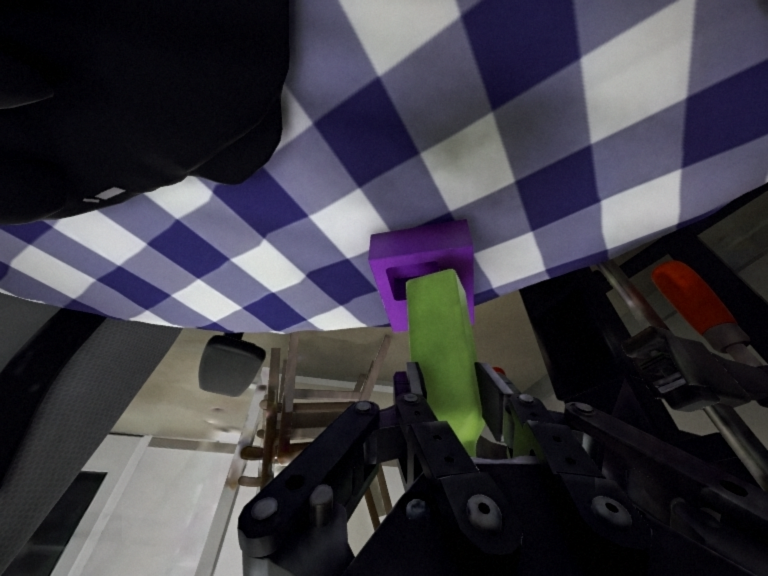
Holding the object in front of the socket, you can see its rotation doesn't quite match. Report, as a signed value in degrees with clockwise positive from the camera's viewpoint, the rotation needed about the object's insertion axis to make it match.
+13 degrees

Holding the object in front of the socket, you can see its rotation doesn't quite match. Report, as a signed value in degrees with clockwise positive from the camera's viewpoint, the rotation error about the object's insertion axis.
-13 degrees

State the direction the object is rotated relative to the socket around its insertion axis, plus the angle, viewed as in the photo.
counterclockwise, 13°

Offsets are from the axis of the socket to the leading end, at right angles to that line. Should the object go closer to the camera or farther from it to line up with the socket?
Farther

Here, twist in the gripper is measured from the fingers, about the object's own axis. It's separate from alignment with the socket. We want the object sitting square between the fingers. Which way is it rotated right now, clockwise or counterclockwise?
Right now it's rotated counterclockwise, by 26°.

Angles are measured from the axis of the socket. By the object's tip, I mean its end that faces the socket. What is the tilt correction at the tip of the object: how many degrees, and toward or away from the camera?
11° away from the camera

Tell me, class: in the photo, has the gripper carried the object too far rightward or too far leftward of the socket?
It has carried it too far rightward.

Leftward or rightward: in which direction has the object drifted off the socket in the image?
Rightward

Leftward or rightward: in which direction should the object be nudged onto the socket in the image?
Leftward
